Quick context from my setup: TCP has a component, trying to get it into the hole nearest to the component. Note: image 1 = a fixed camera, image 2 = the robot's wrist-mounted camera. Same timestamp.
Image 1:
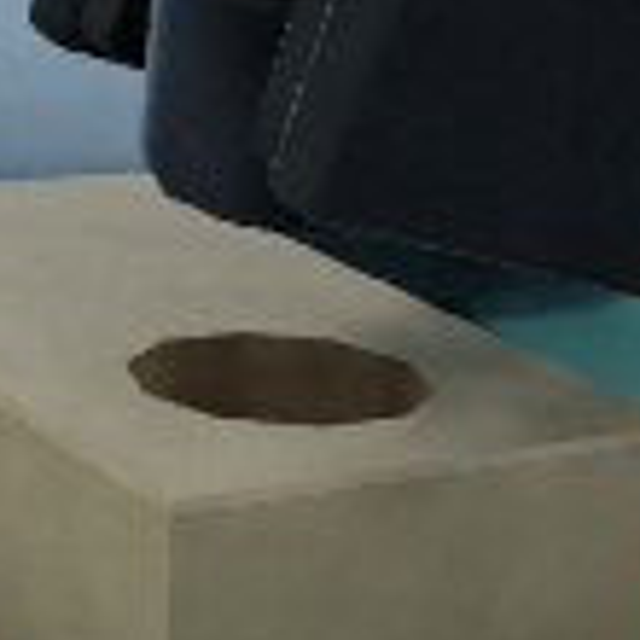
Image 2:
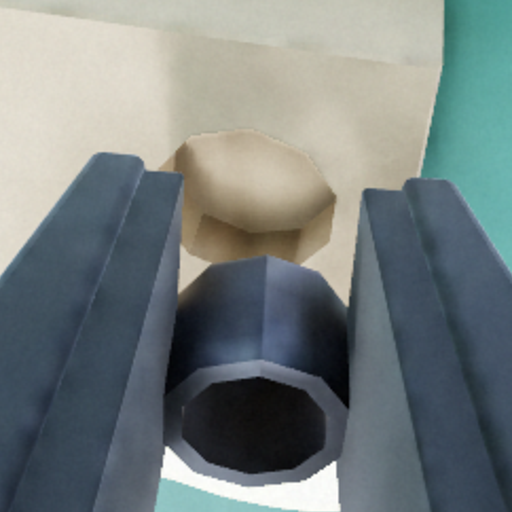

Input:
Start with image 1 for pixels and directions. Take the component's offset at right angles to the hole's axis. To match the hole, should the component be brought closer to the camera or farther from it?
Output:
Farther
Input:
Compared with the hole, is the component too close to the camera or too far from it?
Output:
Too close
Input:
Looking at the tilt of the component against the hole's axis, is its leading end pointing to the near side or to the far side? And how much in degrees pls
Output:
far side, 6 degrees
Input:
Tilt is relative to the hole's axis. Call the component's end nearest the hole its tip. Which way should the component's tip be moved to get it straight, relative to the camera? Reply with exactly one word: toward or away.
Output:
toward
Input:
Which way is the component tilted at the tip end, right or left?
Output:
Left
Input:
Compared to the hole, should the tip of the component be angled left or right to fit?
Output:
Right.
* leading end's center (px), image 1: (289, 185)
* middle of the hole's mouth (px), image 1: (281, 377)
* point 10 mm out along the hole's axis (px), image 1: (290, 195)
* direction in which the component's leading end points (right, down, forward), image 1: [-0.17, 0.82, 0.54]
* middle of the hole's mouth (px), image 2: (244, 205)
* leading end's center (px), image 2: (260, 320)
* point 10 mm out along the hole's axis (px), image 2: (222, 279)
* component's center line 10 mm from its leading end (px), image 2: (254, 419)
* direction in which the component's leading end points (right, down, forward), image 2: [0.03, -0.56, 0.83]
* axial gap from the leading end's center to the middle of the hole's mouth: 11.5 mm
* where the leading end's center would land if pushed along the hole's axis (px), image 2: (281, 232)
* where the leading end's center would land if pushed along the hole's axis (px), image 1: (278, 401)
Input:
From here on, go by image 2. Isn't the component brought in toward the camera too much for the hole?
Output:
No
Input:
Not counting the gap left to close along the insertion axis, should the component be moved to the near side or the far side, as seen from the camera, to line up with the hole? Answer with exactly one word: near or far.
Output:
near
